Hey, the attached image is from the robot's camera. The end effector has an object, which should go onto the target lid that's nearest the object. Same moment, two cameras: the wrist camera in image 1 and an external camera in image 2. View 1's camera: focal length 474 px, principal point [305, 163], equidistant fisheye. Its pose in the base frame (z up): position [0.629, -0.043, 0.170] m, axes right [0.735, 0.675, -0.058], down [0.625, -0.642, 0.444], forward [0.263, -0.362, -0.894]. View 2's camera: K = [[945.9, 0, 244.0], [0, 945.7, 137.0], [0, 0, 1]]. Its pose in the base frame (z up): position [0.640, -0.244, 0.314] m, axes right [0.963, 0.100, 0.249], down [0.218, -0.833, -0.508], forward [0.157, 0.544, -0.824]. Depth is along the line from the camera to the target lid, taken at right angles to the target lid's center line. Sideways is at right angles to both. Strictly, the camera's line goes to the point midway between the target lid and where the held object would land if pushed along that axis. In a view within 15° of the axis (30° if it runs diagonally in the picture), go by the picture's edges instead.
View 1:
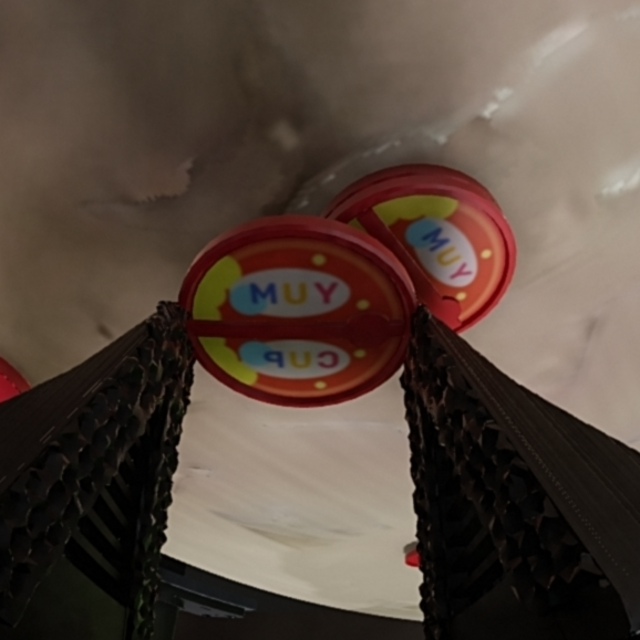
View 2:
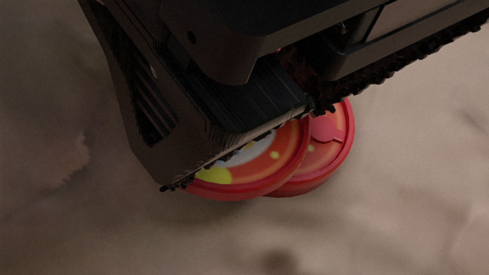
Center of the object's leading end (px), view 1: [297, 319]
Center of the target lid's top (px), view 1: [415, 278]
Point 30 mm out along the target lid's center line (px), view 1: [434, 380]
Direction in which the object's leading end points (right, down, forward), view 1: [0.05, -0.36, 0.93]
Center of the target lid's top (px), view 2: [277, 110]
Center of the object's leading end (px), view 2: [219, 123]
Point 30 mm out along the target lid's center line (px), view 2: [307, 52]
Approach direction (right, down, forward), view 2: [-0.25, 0.51, 0.82]
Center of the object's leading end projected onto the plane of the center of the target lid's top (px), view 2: [209, 148]
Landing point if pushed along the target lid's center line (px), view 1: [301, 278]
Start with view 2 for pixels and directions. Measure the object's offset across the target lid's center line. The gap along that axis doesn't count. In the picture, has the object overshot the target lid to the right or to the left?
It has overshot to the left.
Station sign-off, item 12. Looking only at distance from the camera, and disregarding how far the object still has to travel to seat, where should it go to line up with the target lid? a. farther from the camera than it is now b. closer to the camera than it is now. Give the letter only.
a
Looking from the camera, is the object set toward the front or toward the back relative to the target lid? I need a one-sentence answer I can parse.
It is set toward the front.
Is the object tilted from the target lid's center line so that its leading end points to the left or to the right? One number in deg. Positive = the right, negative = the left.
+4.3
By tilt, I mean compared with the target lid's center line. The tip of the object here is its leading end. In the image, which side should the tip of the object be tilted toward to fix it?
Left
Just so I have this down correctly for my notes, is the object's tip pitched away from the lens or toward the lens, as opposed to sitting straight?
Toward
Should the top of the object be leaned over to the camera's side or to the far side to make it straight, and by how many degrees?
To the camera's side, 3.2 degrees.
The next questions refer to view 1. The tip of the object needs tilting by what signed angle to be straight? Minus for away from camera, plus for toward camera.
+5.3°
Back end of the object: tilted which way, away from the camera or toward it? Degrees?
Toward the camera, 5.3°
